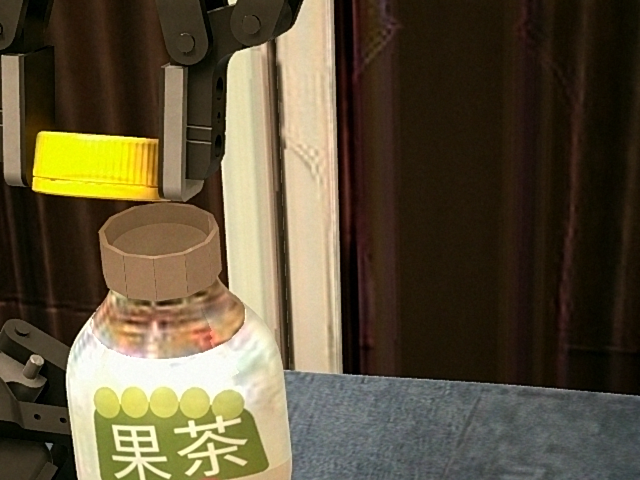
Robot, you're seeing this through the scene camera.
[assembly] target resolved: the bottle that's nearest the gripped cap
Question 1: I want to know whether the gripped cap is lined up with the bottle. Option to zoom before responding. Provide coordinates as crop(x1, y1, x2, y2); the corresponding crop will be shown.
crop(0, 0, 390, 390)
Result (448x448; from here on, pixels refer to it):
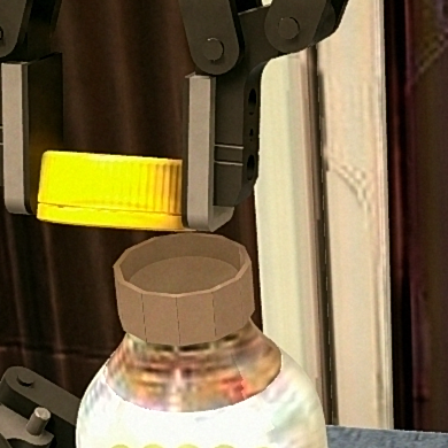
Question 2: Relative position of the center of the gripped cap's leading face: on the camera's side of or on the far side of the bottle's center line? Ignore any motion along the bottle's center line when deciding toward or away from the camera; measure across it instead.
far side
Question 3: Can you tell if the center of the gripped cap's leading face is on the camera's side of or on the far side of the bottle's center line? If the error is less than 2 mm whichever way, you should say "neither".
far side
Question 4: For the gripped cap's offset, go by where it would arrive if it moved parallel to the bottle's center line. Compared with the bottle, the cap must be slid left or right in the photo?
Right
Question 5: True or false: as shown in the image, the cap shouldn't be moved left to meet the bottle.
True
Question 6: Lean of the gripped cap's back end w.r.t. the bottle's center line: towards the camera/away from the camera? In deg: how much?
away, 24°
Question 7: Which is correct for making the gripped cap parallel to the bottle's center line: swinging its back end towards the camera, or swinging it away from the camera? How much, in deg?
towards, 24°
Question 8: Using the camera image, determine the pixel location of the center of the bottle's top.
[182, 263]
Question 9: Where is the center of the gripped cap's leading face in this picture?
[118, 224]
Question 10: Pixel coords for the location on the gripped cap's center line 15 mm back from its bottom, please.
[122, 163]
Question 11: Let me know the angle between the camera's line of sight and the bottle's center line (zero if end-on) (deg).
62°
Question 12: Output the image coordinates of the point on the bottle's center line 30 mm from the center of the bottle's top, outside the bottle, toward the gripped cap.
[172, 152]
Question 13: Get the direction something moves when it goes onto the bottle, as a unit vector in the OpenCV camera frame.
[0.04, 0.88, 0.48]
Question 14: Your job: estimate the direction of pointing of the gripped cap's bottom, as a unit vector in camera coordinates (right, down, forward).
[-0.07, 1.00, 0.06]
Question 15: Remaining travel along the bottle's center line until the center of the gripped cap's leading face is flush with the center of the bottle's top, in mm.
9.7 mm
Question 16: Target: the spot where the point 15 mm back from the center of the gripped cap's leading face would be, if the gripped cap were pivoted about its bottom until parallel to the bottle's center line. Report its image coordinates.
[112, 169]
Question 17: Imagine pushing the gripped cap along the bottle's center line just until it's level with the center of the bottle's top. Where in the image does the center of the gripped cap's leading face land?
[121, 260]
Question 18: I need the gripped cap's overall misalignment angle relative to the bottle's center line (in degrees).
26°
